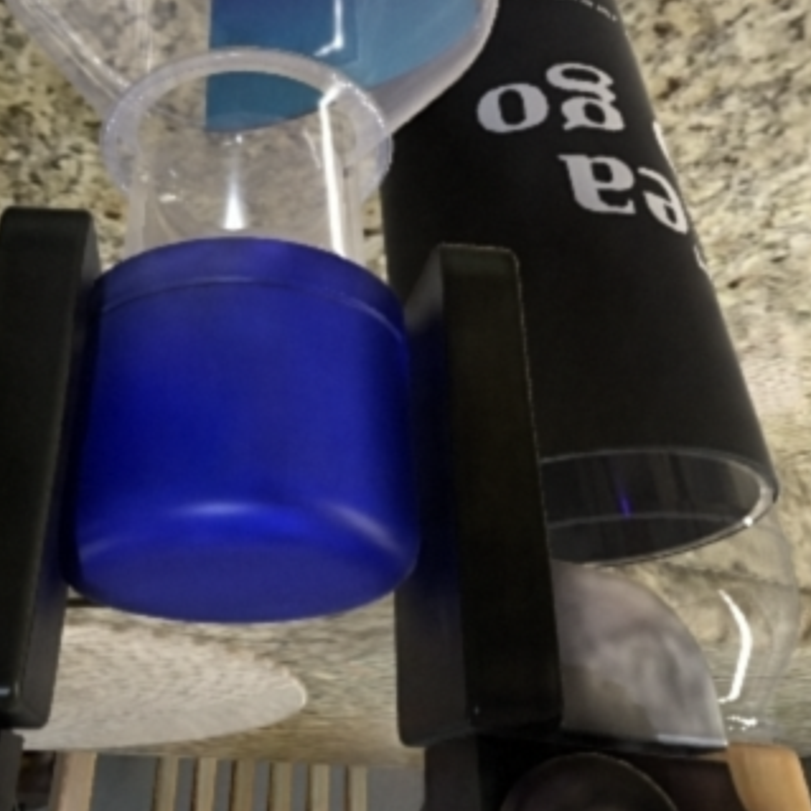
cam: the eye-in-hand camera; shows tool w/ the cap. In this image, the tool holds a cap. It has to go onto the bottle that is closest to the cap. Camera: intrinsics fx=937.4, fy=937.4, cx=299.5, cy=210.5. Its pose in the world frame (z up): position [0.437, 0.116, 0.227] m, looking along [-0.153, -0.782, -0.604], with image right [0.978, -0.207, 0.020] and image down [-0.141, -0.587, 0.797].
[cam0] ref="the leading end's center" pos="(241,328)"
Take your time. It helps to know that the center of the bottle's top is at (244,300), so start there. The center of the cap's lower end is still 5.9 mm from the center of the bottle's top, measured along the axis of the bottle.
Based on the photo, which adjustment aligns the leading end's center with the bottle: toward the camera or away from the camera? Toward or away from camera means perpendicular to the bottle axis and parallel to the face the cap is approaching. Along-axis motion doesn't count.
Away
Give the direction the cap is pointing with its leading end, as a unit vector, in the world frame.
[0.01, 0.00, -1.00]
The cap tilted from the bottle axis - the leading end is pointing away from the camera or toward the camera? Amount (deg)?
0°
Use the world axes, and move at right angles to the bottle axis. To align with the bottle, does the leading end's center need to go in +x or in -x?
-x
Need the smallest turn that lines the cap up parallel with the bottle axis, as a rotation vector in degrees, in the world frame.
[0, 0, 0]
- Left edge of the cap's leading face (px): (77,325)
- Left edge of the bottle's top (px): (117,298)
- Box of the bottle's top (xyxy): [119, 227, 368, 359]
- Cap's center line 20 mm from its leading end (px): (236,543)
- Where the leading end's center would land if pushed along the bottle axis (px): (242,276)
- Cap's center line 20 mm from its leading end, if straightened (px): (237,542)
